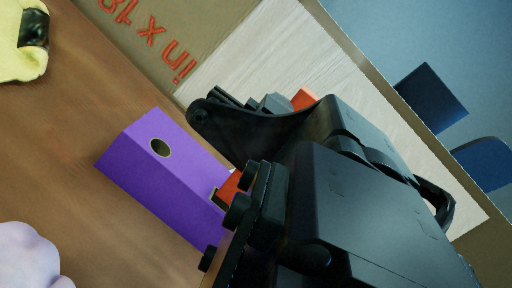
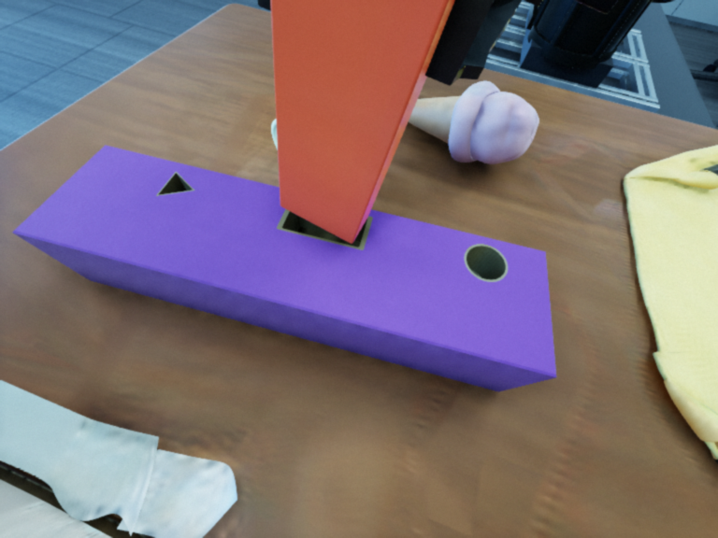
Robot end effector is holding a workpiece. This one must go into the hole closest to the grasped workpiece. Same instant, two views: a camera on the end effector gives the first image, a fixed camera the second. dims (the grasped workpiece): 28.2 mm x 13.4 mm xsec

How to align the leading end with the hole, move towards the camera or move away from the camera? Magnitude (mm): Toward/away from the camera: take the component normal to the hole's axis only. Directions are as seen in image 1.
0.2 mm away
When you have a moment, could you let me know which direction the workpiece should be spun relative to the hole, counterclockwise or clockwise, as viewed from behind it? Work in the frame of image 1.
Counterclockwise
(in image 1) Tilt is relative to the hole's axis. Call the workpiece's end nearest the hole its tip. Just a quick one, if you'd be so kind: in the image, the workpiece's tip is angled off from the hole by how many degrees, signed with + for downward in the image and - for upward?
+9°
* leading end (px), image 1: [235, 203]
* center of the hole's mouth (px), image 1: [229, 207]
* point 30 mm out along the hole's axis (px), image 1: [260, 182]
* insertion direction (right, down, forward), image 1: [-0.69, 0.60, 0.41]
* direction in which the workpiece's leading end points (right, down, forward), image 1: [-0.58, 0.71, 0.40]
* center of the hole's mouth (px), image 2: [325, 222]
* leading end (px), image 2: [325, 212]
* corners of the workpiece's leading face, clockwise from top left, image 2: [299, 181], [367, 217], [352, 245], [279, 206]
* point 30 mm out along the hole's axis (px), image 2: [323, 155]
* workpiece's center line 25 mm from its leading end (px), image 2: [334, 159]
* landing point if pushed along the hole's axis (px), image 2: [325, 221]
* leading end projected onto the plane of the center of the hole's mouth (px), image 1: [229, 207]
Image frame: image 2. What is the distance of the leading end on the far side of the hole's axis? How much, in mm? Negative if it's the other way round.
0.4
